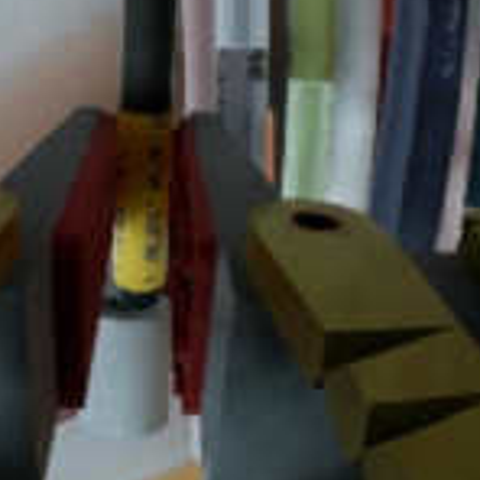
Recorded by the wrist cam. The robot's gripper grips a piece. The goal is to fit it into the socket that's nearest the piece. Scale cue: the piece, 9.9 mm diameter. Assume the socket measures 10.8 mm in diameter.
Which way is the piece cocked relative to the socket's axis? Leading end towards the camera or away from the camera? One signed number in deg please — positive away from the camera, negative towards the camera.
16
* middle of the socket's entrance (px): (127, 303)
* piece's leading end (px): (138, 301)
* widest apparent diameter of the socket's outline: 53 px
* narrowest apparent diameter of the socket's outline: 17 px
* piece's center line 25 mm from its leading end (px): (142, 188)
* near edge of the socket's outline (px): (126, 312)
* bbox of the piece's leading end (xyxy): [116, 289, 160, 313]
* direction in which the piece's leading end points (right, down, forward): [-0.04, 0.90, 0.43]
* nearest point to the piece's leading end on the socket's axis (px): (127, 297)
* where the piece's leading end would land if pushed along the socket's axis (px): (138, 307)
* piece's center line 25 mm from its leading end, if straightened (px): (143, 178)
